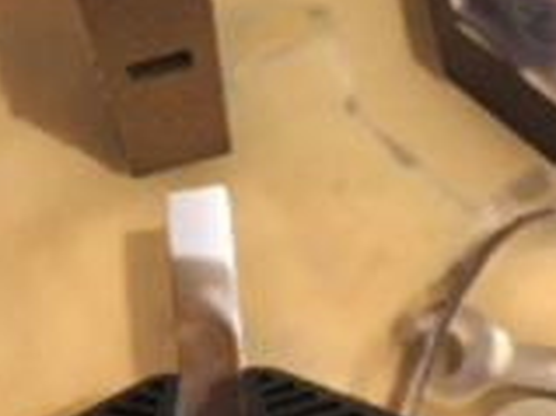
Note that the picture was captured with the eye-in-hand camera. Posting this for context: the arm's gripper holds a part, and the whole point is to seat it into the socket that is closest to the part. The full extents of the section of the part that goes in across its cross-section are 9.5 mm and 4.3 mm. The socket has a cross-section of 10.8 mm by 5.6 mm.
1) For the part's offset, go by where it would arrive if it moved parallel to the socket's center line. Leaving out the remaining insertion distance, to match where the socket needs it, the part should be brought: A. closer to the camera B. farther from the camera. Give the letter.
A
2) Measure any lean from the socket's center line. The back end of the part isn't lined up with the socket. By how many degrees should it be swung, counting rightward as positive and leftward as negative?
+10°
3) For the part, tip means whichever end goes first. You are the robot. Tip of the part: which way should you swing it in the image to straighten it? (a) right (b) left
b
